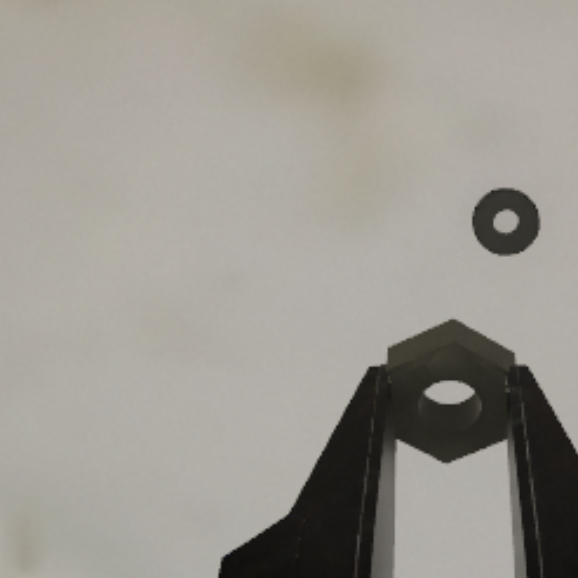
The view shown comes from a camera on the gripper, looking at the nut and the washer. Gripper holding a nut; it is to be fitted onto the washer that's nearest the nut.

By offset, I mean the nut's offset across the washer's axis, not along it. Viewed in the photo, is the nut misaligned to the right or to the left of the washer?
Left

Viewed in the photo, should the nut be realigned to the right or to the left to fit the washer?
Right

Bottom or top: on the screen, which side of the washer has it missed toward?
bottom

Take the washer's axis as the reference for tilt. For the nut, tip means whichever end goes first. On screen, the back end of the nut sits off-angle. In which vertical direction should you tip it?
Up
